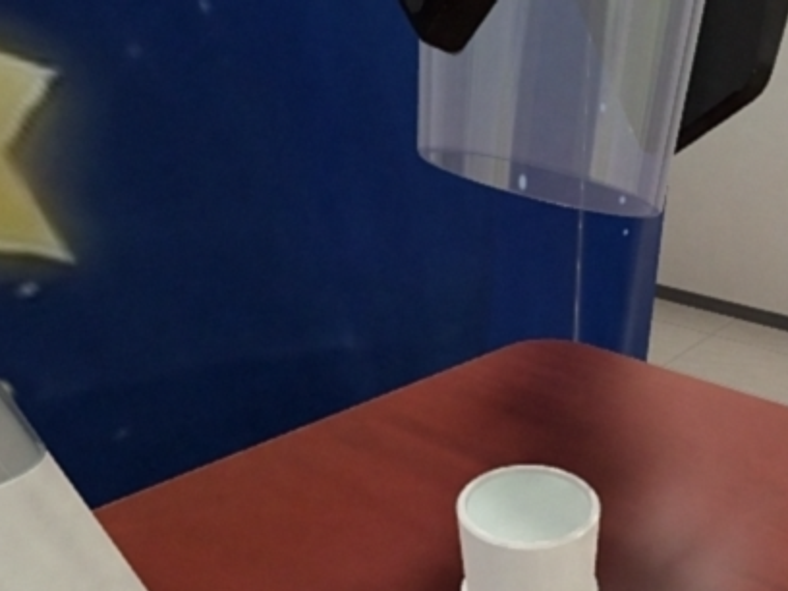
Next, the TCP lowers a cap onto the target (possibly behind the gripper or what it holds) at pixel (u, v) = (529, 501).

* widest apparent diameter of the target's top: 142 px
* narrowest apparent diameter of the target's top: 82 px
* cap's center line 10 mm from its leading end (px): [558, 62]
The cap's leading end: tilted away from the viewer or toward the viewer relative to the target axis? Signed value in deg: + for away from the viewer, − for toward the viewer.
-12.4
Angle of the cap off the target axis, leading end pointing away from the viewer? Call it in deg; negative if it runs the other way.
-12.4
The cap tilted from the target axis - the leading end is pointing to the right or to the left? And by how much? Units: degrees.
7.3 deg left
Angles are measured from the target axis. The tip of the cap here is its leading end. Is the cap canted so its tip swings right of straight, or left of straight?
Left
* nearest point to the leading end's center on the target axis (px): [525, 184]
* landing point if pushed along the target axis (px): [542, 506]
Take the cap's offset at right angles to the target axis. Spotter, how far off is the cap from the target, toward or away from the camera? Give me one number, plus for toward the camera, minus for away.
+1.2 mm
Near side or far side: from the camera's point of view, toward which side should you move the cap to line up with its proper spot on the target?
Far side
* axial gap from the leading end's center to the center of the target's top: 41.1 mm
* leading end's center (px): [544, 187]
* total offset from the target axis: 2.4 mm
